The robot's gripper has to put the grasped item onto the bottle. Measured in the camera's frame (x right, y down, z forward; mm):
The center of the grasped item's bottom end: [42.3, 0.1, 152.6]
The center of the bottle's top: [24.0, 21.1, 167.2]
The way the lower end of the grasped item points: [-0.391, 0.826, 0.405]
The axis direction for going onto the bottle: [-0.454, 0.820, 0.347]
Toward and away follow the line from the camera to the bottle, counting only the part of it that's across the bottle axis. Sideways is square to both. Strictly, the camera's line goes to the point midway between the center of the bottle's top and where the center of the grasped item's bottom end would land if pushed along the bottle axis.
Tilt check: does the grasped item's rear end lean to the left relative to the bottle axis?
yes
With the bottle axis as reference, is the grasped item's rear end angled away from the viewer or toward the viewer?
toward
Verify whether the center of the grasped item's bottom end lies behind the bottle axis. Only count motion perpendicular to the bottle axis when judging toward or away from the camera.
no
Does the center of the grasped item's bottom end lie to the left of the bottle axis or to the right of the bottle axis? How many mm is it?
7 mm right
